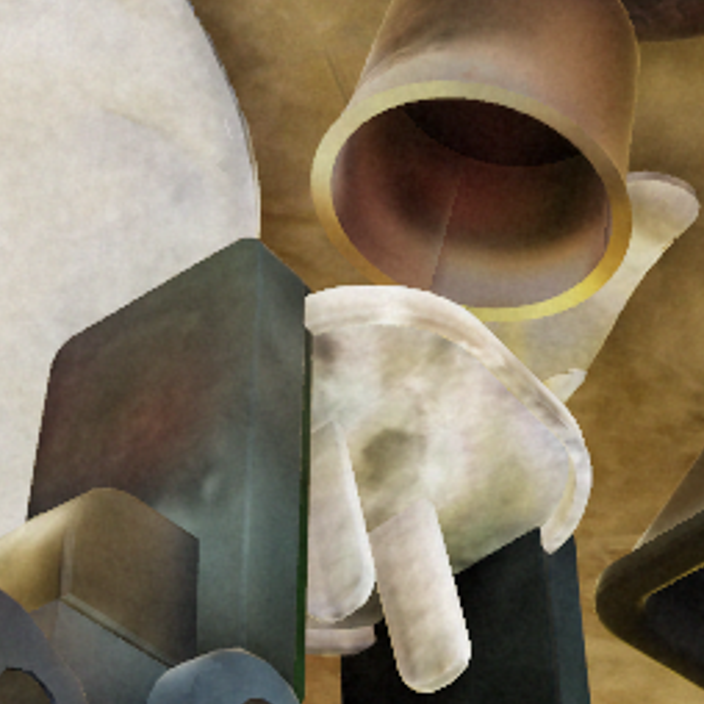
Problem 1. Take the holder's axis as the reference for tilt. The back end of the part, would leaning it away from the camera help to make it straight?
Yes
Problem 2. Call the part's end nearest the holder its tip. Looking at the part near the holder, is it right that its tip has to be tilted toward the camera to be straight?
Yes
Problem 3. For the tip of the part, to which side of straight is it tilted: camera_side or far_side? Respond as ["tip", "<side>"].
["tip", "far_side"]
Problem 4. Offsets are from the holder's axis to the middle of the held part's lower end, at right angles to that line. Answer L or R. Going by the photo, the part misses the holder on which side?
L
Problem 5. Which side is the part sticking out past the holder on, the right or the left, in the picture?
left
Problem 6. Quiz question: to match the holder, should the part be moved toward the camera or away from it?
Toward it
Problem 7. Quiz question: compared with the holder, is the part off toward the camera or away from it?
Away from it
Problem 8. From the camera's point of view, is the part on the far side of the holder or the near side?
The far side
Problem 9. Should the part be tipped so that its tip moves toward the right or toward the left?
Its tip should move toward the right.
